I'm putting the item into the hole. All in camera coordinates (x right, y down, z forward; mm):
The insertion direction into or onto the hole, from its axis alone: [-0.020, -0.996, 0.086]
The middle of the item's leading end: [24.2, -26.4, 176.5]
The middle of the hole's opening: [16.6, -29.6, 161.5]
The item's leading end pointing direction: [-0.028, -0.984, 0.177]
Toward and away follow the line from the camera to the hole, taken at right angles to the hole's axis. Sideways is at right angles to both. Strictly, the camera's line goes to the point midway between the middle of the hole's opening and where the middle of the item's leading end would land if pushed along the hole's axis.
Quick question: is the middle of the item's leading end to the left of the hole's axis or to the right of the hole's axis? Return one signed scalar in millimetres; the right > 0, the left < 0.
6

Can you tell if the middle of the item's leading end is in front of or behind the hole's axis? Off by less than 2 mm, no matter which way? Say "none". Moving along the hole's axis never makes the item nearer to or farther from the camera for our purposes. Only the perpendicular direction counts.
behind

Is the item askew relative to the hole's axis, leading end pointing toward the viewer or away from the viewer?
away

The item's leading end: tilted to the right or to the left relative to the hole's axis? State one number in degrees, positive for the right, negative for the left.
-1
